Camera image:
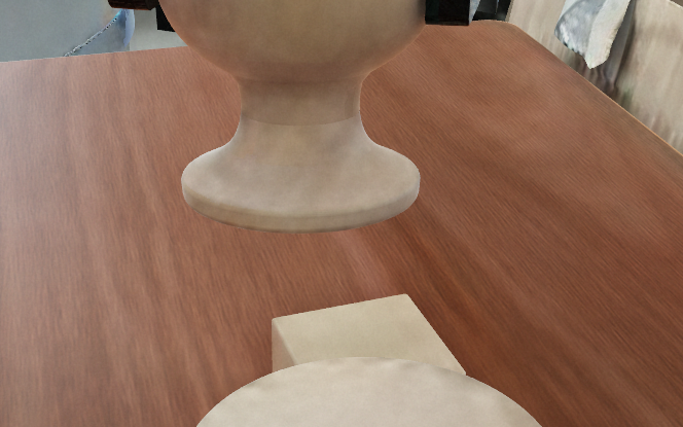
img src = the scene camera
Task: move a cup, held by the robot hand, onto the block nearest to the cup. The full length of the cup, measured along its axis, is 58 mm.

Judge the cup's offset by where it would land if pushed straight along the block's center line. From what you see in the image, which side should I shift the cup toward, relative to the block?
The right

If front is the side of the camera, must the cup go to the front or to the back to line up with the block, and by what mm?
To the front, 1.7 mm.

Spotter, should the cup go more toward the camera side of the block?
Yes

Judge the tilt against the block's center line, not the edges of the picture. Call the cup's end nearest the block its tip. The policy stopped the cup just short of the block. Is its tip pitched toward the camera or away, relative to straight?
Its tip is pitched toward the camera.

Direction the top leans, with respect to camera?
Away from the camera.
